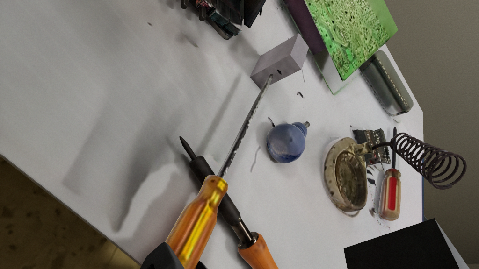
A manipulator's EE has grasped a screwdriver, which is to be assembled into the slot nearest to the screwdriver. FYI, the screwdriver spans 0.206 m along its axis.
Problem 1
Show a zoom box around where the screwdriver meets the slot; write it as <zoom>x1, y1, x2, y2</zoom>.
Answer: <zoom>220, 20, 320, 120</zoom>
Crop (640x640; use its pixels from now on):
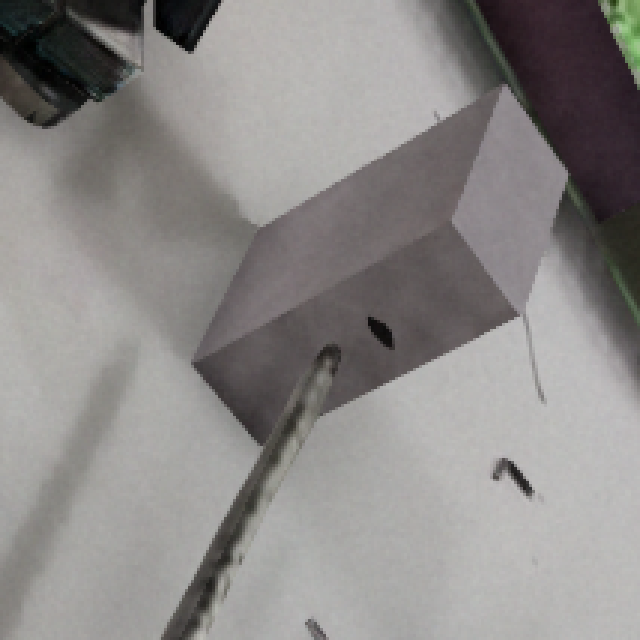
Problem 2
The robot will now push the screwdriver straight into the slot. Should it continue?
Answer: Not yet. Tilt the screwdriver's rear end 3° right and 2° toward the camera, pivoting on its leading end. Shift the screwdriver 5.5 mm right and 1.9 mm toward the camera. Then push it straight in.
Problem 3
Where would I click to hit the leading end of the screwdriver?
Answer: [335, 347]
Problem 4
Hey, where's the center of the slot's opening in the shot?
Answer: [381, 332]
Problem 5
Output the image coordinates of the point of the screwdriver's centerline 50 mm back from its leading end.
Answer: [220, 569]
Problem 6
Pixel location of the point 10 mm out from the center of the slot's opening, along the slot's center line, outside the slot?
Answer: [366, 371]
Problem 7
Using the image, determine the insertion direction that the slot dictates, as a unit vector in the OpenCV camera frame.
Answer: [0.31, -0.69, 0.65]
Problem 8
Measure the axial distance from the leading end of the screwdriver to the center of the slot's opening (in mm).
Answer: 4.9 mm
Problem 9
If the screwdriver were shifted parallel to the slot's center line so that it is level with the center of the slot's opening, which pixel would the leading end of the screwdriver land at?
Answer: [343, 328]
